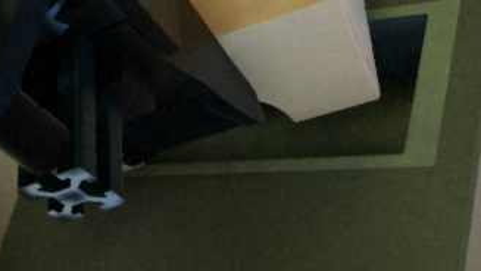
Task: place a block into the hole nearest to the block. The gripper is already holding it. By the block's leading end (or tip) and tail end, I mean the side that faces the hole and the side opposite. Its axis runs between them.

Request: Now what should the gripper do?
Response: Swing the block's tail end 7° farther from the camera, pivoting on its leading end. Turn it 16° clockwise, as seen from its tail end. Shift the block 5.0 mm right and 5.1 mm closer to the camera. Then slide it straight in.

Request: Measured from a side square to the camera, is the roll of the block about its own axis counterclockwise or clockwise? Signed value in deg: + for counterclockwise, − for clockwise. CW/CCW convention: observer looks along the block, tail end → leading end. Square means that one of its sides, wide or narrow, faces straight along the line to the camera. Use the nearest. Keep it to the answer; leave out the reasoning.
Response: -23

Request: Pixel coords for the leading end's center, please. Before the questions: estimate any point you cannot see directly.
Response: (213, 81)

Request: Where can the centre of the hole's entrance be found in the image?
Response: (252, 94)

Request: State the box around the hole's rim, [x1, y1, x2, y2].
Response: [96, 13, 428, 166]

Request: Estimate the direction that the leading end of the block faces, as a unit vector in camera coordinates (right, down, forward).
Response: [0.46, 0.37, 0.81]

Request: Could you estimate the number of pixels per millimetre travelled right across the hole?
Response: 5.4

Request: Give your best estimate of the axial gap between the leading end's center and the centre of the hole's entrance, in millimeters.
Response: 3.4

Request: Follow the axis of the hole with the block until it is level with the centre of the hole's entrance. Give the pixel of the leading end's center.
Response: (219, 92)

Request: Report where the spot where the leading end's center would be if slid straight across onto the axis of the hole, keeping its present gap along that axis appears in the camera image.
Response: (245, 83)

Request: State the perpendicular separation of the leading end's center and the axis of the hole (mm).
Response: 7.2

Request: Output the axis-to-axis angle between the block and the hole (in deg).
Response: 7
